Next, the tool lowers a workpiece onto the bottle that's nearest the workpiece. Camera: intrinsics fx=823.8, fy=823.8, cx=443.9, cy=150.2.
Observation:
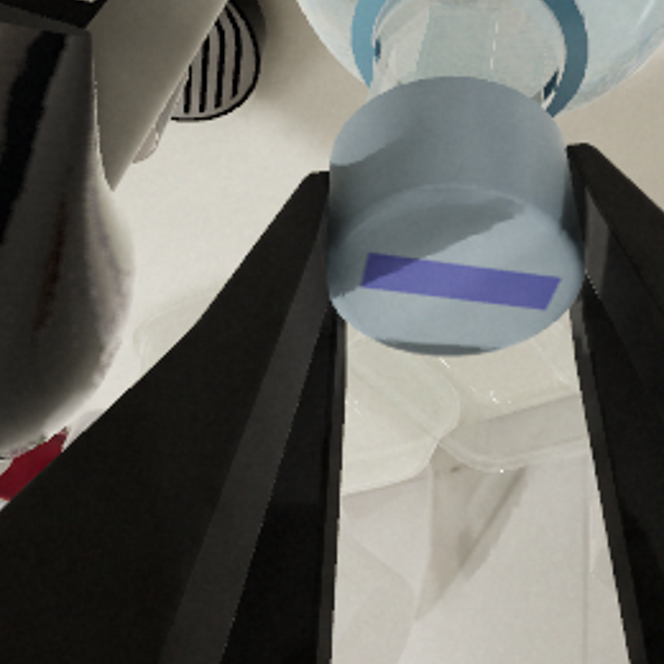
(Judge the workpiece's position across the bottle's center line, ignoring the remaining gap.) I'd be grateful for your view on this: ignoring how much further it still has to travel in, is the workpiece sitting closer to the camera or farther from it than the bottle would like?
farther
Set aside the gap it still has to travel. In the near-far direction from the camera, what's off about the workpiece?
It's too far from the camera.
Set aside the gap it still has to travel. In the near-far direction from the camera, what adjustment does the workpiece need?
Move it nearer the camera.
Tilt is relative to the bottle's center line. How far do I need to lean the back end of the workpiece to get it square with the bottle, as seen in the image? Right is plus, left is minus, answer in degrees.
-9.2°
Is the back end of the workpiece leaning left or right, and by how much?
Right, 9.2°
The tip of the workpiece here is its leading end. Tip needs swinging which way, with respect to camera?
Toward the camera.
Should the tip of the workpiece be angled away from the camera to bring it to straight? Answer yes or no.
no
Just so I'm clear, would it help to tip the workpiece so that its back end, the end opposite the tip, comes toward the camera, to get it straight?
No
